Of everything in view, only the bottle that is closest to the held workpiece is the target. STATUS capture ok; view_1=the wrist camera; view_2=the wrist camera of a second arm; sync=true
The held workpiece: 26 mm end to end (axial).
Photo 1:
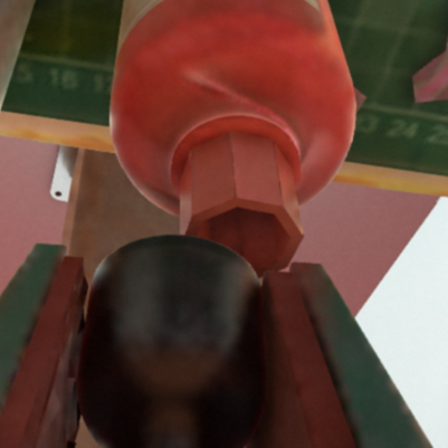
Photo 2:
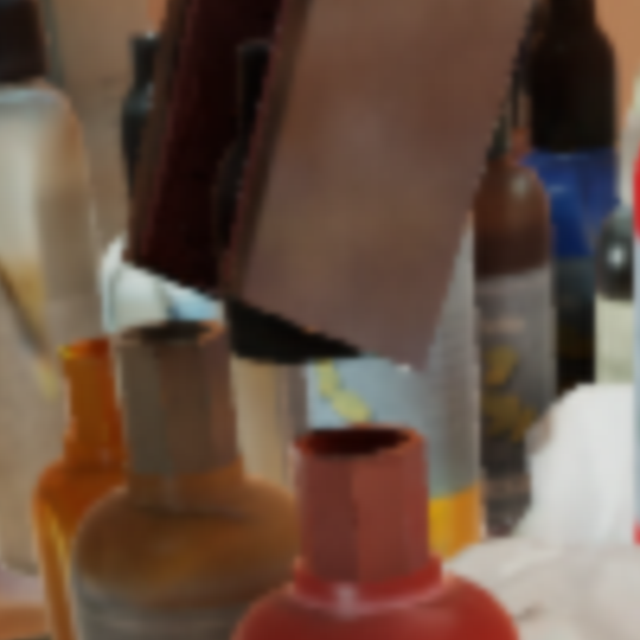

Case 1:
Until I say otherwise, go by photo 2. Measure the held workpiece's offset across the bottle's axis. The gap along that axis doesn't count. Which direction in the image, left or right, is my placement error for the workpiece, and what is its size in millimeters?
Left, 3.9 mm

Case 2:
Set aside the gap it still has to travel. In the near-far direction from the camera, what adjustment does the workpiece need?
Move it nearer the camera.

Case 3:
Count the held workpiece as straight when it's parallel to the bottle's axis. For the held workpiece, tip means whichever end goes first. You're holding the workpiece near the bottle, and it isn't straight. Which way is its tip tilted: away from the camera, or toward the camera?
toward
